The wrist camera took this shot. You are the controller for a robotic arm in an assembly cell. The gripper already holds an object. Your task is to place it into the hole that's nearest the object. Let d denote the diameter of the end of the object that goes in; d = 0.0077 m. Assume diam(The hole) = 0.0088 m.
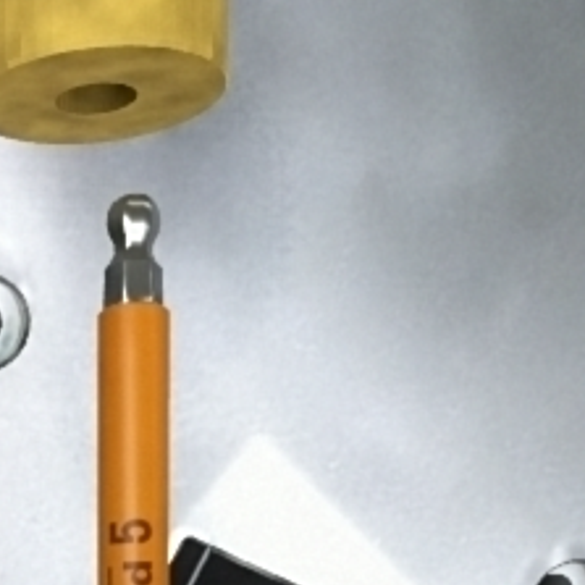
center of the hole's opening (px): (96, 99)
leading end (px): (133, 199)
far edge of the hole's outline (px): (96, 113)
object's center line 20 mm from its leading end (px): (133, 389)
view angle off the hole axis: 71°
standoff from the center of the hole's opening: 10.6 mm
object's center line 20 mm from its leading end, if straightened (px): (137, 391)
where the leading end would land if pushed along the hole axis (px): (131, 95)
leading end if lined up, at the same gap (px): (98, 203)
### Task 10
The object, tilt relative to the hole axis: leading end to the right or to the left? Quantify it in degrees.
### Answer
1° right
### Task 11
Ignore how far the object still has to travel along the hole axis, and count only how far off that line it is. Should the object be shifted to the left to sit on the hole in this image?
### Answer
Yes
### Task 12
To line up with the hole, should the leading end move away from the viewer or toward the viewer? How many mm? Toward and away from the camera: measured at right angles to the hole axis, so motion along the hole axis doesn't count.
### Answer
0.1 mm away
